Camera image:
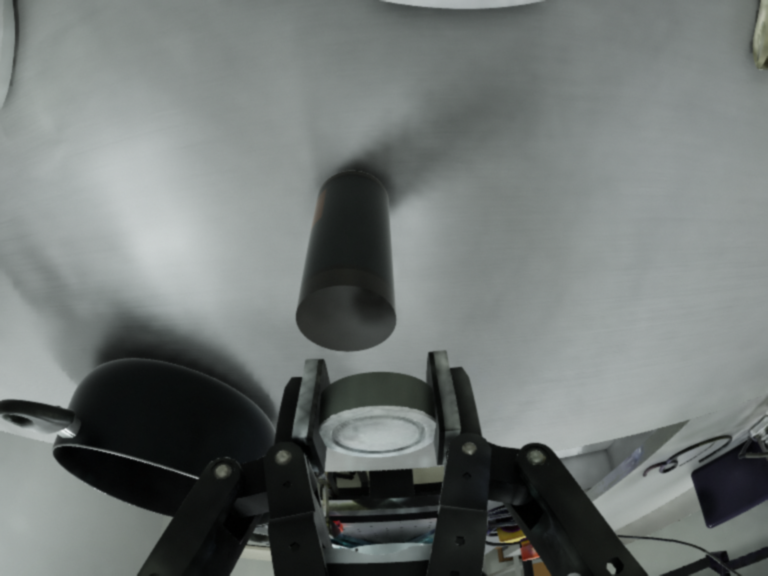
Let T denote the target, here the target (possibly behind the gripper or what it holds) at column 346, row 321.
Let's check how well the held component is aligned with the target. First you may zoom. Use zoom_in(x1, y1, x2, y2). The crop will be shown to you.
zoom_in(240, 260, 510, 530)
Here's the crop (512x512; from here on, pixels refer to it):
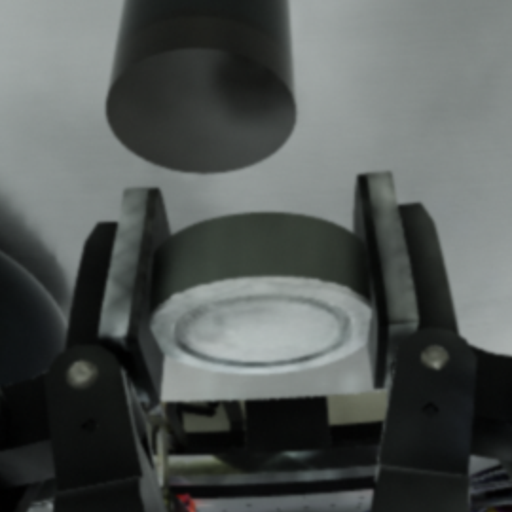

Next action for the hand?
Move the held component 11.8 mm left and 2.5 mm toward the camera. Then slide it straight on.
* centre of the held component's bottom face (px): (260, 270)
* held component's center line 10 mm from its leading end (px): (262, 319)
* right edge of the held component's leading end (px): (368, 268)
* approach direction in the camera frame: [-0.03, -0.70, 0.71]
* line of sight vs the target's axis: 50°
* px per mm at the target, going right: 4.8
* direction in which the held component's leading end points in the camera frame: [-0.05, -0.71, 0.70]
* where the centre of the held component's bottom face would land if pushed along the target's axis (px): (257, 125)
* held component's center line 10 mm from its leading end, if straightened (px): (261, 319)
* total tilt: 1°
